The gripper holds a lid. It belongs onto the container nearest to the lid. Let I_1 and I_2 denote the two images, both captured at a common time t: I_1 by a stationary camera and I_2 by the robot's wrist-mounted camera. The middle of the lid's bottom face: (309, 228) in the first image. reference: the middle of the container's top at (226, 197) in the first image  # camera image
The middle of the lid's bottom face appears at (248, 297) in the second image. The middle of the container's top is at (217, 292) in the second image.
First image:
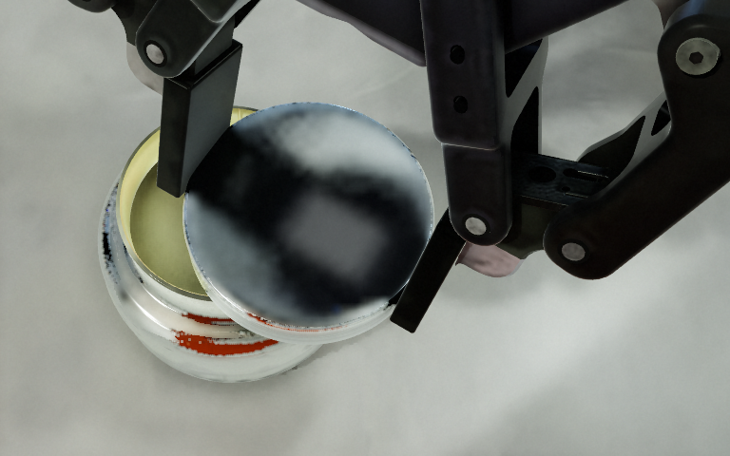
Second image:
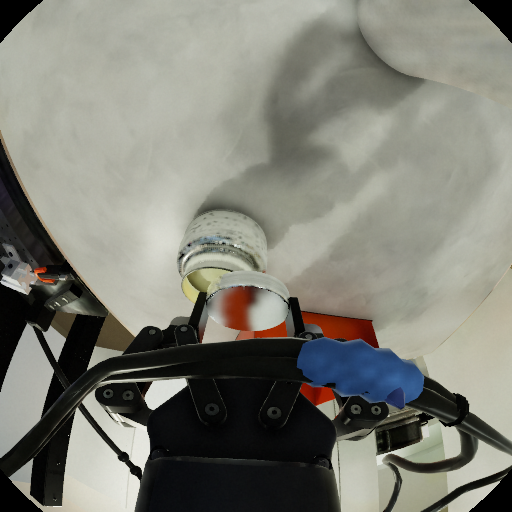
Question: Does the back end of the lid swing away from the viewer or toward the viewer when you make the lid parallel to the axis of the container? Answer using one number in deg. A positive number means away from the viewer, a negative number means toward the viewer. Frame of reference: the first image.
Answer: -1
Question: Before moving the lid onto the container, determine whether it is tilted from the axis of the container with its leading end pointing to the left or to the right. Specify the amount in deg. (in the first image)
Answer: 0°
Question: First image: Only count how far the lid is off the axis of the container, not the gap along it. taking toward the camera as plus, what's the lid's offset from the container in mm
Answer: +12.0 mm
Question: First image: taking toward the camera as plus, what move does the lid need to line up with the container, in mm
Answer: -12.0 mm
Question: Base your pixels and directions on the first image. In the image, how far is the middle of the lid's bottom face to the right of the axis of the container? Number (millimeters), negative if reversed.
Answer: 21.8
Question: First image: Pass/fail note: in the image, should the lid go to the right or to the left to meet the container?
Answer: To the left
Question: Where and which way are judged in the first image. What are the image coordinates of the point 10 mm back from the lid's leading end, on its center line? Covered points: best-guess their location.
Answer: (310, 212)
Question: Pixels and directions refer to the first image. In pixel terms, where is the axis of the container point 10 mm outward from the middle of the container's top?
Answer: (223, 182)
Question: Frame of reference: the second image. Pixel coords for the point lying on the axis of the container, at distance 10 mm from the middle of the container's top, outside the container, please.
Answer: (215, 303)
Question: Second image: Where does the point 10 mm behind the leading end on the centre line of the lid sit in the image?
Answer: (247, 308)
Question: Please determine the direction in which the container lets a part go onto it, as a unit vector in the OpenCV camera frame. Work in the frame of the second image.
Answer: [0.02, -0.70, 0.72]
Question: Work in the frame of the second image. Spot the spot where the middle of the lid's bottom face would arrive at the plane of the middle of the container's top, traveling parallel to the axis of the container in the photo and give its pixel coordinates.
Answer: (248, 292)
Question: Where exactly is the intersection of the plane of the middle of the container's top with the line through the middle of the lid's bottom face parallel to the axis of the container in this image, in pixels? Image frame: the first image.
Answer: (308, 234)
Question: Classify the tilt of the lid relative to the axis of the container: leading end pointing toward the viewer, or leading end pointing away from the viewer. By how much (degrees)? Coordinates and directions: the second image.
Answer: 0°
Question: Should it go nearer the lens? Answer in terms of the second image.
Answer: No
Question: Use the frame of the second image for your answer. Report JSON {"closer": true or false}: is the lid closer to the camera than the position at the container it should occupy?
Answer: {"closer": true}
